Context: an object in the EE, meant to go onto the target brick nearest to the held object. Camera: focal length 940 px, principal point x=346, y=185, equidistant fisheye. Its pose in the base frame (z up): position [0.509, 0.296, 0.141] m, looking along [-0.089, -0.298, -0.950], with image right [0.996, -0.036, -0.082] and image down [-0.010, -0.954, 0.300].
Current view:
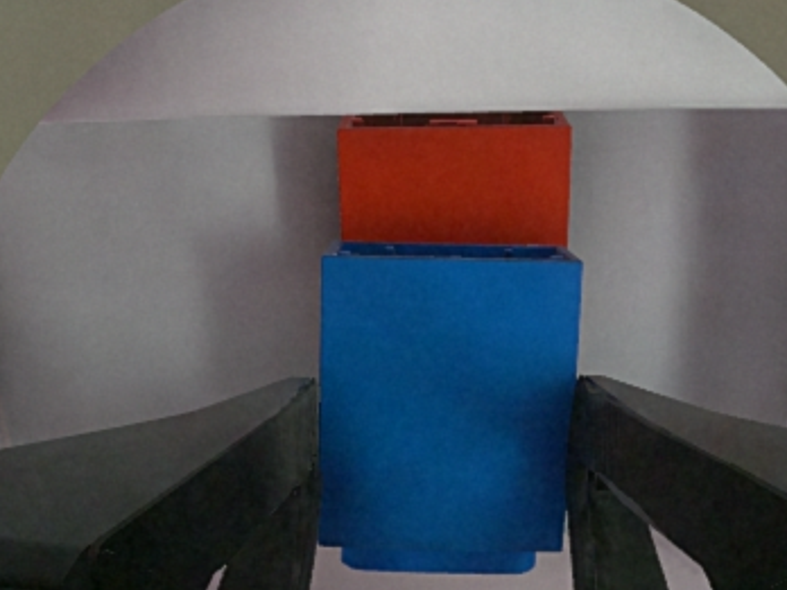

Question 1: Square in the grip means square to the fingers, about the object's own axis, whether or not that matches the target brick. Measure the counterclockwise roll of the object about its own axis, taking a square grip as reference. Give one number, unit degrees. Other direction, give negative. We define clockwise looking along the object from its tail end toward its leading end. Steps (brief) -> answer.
Across its leading end, its midline runs from x=330, y=375 to x=557, y=381
Square in the fingers, that would run from x=330, y=379 to x=557, y=377
So it's rolled about 2° clockwise
Answer: -2
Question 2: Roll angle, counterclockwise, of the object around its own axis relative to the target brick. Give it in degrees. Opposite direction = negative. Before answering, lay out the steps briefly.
Across its leading end, its midline runs from x=330, y=375 to x=557, y=381
Matched to the target brick, that would run from x=330, y=379 to x=557, y=377
So it's rolled about 2° clockwise
Answer: -2
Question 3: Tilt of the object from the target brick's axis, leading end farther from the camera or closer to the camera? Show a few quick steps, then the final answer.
If it were straight, the object would be seen about 29° from end-on
It's seen about 15° from end-on
Its tail end leans 29 - 15 = 14° closer to the camera, so its leading end points farther from the camera
Answer: Farther
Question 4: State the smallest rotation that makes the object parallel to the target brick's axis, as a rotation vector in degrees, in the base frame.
[14, 0, 0]
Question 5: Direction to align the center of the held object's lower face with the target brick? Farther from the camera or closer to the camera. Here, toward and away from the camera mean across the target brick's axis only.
Closer
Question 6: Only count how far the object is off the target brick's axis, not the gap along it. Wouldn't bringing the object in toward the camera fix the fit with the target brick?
Yes
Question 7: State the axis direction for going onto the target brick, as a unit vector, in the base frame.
[0.00, 0.00, -1.00]
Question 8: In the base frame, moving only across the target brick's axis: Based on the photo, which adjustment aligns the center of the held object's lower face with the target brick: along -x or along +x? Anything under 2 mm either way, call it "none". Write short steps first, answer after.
Move right ≈ 2.3 mm, along [1.00, 0.05, 0.00]
Move farther from the camera ≈ -15.0 mm, along [0.05, -1.00, 0.00]
x: 2.3 × 1.0 + -15.0 × 0.05 = 1.5 mm
Answer: none
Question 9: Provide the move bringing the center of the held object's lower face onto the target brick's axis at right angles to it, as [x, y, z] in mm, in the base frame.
[1.5, 15.1, 0.0]
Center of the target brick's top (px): x=455, y=261
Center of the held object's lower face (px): x=444, y=379
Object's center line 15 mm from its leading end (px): x=447, y=410
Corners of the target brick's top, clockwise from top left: x=335, y=127, x=574, y=125, x=561, y=381, x=345, y=382
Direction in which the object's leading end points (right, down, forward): [0.08, -0.05, 1.00]
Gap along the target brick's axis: 6.8 mm
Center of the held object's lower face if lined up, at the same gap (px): x=456, y=280
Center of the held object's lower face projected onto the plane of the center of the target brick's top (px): x=443, y=356
